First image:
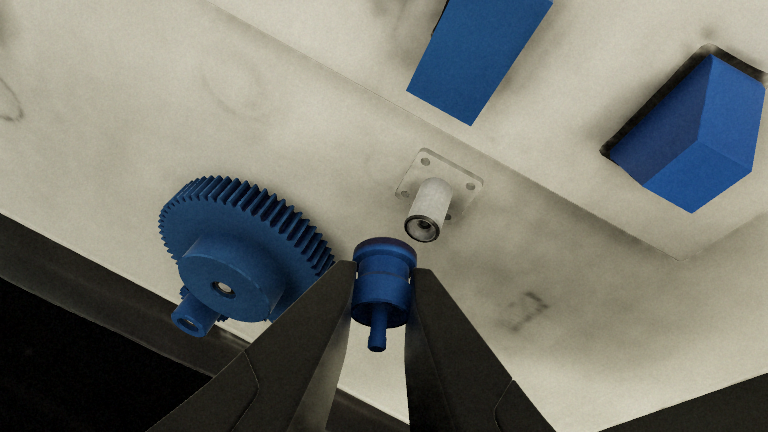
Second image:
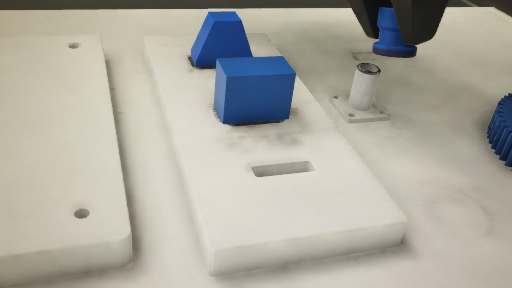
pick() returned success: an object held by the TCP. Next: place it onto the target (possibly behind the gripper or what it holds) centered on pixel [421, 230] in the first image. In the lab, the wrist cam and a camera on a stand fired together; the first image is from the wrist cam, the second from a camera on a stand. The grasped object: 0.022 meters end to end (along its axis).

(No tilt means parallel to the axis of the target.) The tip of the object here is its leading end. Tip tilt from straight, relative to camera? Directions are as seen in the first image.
5° toward the camera.
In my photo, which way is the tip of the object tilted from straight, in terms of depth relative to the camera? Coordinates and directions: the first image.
Toward the camera
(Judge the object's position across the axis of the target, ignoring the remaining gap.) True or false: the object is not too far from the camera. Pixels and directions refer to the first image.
False
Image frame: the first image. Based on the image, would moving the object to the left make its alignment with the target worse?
Yes
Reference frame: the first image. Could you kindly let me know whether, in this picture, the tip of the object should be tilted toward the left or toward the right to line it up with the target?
The tip should be tilted toward the right.
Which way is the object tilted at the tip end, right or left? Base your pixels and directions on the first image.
Left
